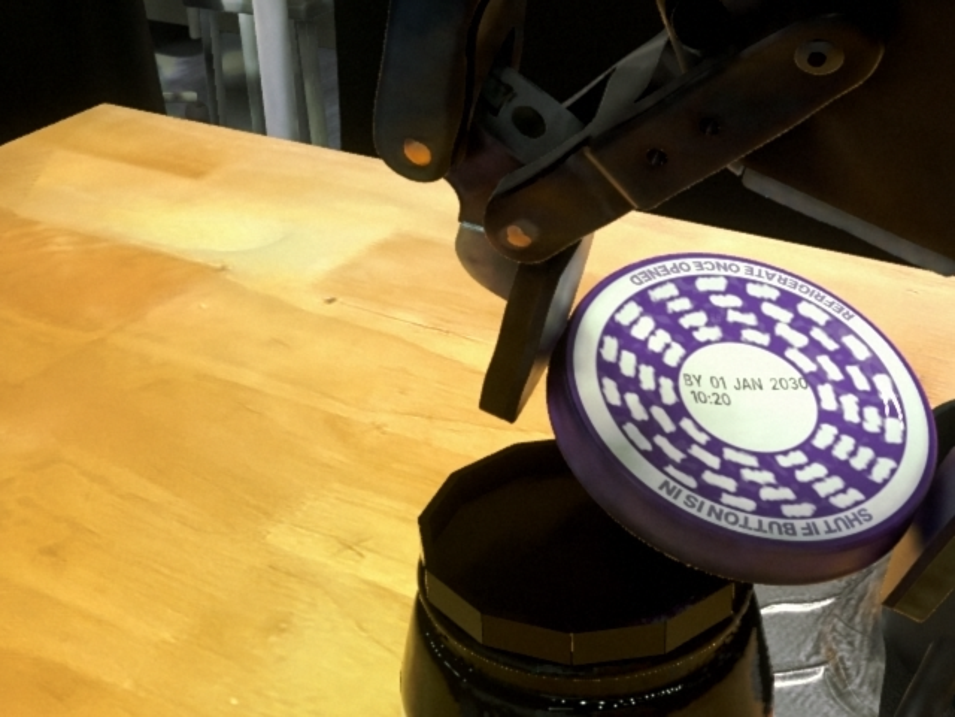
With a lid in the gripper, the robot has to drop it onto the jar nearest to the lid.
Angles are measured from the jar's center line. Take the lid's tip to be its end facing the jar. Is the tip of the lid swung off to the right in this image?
No.
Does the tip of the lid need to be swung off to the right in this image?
Yes.
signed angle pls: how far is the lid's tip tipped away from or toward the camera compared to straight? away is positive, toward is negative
+17°
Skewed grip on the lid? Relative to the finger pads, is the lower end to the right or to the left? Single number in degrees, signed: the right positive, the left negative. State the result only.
0
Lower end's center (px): (734, 421)
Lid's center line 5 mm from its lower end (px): (744, 403)
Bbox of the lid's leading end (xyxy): [544, 282, 921, 587]
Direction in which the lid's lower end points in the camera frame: [-0.19, 0.66, 0.73]
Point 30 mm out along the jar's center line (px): (581, 380)
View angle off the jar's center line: 54 deg
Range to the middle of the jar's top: 26.3 cm
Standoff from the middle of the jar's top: 21 mm
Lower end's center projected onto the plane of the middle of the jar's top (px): (730, 522)
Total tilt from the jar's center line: 23 deg
